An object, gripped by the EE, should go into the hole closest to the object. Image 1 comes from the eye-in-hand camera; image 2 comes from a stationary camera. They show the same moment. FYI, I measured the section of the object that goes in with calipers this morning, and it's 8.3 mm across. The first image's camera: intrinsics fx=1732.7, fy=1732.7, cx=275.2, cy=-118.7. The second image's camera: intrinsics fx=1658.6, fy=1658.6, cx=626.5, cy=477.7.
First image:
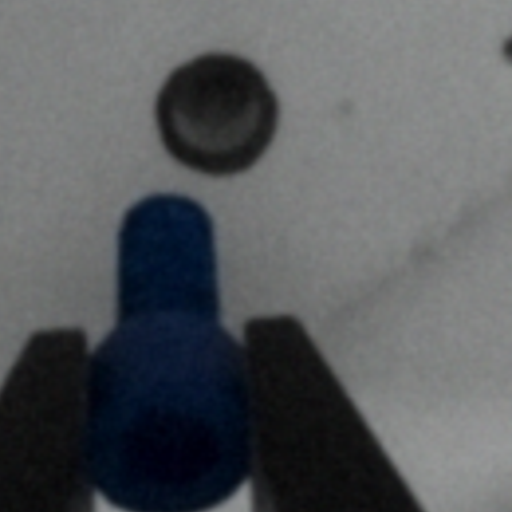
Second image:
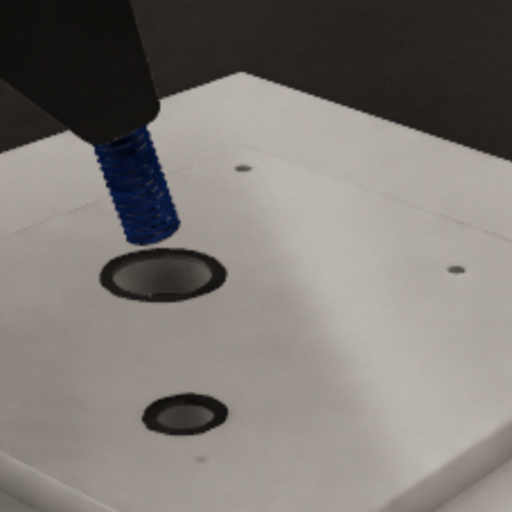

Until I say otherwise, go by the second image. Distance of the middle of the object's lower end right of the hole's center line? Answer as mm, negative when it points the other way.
-2
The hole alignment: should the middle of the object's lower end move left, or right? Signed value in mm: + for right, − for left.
+2
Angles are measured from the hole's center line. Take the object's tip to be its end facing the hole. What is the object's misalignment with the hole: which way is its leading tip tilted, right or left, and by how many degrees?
Right, 13 degrees
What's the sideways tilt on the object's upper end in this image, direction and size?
Left, 13°
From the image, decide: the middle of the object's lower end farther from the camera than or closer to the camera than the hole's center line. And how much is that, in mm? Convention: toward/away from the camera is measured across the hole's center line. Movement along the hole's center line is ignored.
farther, 6 mm
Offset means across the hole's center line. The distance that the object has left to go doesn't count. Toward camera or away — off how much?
6 mm away from the camera.
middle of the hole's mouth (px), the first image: (216, 115)
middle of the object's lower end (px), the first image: (165, 230)
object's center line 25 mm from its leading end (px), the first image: (171, 416)
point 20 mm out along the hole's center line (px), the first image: (227, 177)
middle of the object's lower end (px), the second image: (154, 232)
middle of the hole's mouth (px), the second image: (185, 414)
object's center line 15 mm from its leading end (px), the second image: (123, 140)
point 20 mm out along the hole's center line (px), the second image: (176, 298)
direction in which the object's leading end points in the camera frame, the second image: [0.13, 0.79, 0.60]
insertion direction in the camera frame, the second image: [-0.08, 0.84, 0.54]
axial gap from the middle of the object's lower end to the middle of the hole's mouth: 28 mm
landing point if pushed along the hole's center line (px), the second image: (167, 397)
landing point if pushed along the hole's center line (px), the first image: (160, 134)
